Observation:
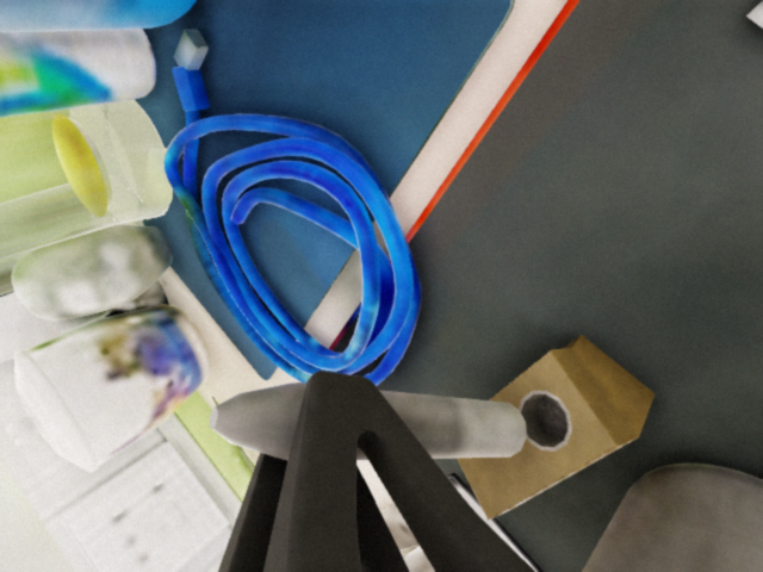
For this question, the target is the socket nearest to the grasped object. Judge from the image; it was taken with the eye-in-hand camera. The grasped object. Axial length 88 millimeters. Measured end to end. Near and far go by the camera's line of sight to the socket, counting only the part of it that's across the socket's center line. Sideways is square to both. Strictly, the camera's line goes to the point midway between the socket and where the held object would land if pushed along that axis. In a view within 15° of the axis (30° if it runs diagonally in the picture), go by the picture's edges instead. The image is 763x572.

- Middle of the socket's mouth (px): (543, 420)
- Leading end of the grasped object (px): (508, 429)
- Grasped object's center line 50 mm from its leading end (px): (376, 424)
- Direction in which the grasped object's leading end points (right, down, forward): [0.77, 0.21, 0.60]
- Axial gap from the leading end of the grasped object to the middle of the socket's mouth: 15.3 mm
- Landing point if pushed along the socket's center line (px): (536, 421)
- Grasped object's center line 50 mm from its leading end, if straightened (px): (377, 465)

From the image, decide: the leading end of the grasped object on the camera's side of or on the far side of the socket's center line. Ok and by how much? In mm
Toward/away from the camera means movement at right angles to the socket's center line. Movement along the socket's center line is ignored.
Far side, 2.4 mm

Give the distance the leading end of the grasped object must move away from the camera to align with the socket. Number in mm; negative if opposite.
-2.4

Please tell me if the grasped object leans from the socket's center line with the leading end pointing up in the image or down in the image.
Down

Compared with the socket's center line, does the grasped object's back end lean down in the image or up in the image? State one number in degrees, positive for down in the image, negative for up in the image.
-9.9
